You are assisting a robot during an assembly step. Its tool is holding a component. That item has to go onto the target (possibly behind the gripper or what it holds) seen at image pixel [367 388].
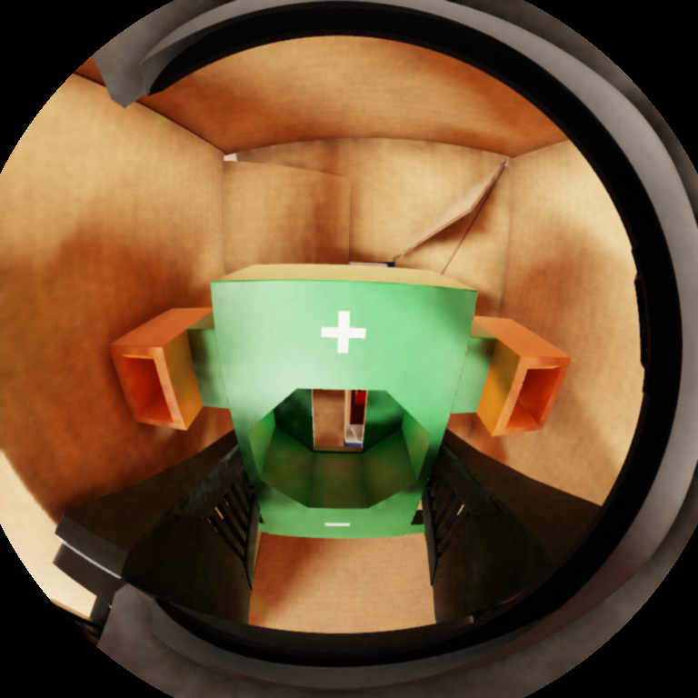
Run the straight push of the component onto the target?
Not yet. Move the component 12 mm right and 5 mm to the far side. Then slide it straight on.

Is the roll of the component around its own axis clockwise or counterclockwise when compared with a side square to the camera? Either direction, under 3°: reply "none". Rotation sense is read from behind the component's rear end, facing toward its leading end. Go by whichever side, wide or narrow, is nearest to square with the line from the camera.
none
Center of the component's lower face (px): [339, 400]
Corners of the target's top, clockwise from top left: [351, 342], [389, 343], [380, 425], [348, 425]
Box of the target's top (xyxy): [348, 342, 389, 425]
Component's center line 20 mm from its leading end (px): [339, 435]
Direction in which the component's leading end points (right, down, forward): [-0.03, -0.40, 0.92]
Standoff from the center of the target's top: 15 mm
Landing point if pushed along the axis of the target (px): [339, 381]
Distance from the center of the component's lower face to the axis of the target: 13 mm
